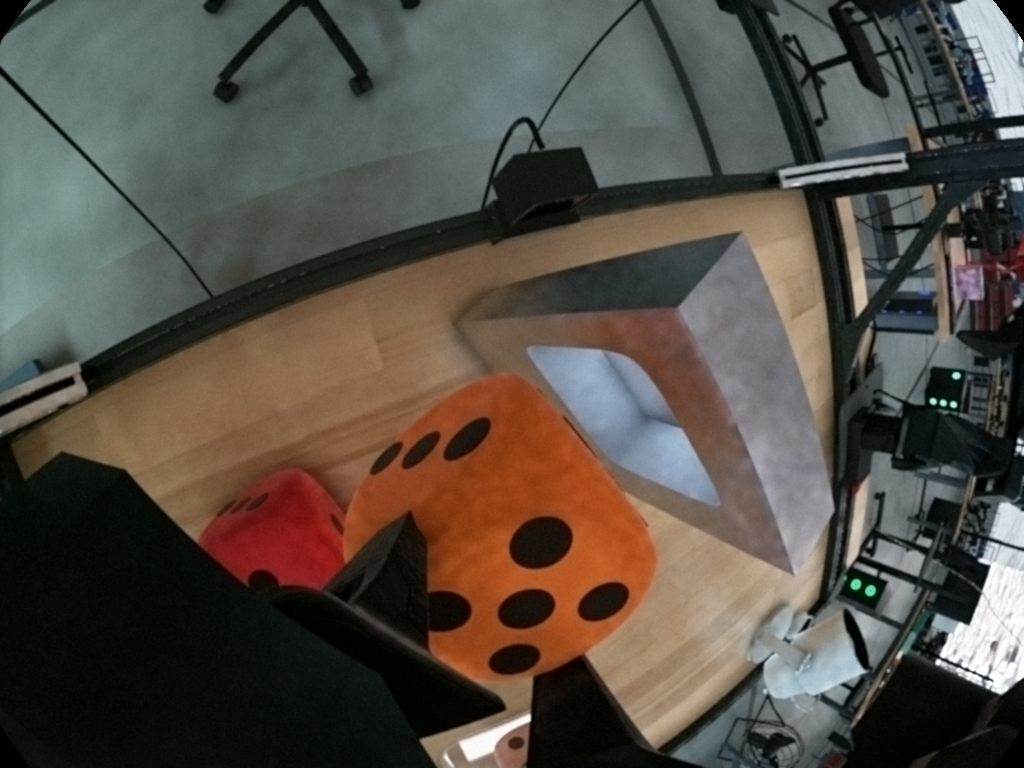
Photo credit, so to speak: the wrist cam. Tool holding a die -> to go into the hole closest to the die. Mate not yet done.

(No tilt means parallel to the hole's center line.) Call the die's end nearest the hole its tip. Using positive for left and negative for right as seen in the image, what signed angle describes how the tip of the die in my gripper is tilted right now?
-9°
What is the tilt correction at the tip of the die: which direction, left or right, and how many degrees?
Left, 9°
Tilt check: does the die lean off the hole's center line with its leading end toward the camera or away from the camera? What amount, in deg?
Toward, 11°
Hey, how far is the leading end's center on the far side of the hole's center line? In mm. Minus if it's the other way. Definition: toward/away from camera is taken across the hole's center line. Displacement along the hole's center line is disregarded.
-26.1
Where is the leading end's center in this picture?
[592, 456]
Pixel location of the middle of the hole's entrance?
[619, 423]
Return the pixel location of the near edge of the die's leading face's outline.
[593, 450]
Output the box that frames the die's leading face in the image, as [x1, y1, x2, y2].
[530, 377, 655, 534]
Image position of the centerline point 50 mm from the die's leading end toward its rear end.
[480, 541]
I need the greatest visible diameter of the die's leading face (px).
201 px
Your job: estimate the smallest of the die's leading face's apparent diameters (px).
7 px
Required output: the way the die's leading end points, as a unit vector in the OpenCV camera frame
[0.78, -0.62, -0.01]
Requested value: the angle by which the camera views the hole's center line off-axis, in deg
71°
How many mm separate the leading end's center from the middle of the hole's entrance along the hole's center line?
24.1 mm
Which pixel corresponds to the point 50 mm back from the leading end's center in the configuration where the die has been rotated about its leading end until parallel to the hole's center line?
[490, 561]
